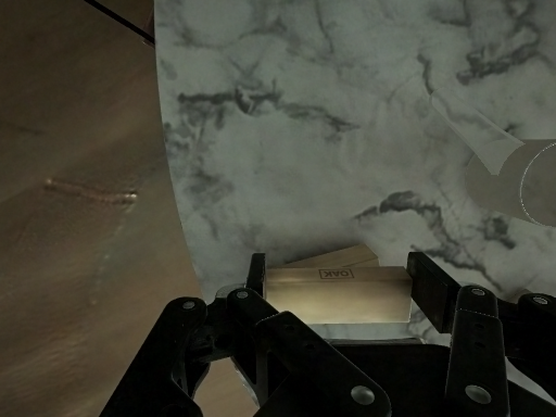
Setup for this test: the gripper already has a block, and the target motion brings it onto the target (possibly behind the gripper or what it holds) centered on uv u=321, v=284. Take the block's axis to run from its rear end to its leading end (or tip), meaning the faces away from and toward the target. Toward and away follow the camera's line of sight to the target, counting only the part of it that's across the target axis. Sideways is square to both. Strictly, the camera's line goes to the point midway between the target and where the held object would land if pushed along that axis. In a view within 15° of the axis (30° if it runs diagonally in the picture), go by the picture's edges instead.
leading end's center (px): [332, 287]
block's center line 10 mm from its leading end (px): [336, 298]
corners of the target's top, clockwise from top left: [257, 289], [379, 256], [383, 279], [263, 311]
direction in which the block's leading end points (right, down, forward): [-0.01, -0.31, 0.95]
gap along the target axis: 15 mm
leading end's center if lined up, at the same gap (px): [326, 296]
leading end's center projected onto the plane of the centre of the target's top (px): [327, 275]
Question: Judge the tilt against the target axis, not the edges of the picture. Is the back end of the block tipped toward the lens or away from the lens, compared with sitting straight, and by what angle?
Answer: Away from the lens, 3°
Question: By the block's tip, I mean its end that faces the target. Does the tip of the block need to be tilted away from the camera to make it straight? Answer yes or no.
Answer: yes
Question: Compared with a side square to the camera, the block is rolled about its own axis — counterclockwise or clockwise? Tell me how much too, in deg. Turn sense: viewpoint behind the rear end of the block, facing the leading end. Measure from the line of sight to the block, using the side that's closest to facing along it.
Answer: clockwise, 17°
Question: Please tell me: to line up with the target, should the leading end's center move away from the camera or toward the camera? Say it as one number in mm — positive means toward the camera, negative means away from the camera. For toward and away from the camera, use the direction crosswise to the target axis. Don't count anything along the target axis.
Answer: -4
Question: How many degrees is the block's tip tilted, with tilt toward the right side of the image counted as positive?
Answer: 5°
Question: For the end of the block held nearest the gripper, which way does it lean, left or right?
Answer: left
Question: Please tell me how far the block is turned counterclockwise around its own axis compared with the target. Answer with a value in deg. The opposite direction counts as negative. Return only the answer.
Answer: -13
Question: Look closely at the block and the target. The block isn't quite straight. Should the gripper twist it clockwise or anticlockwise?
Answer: anticlockwise
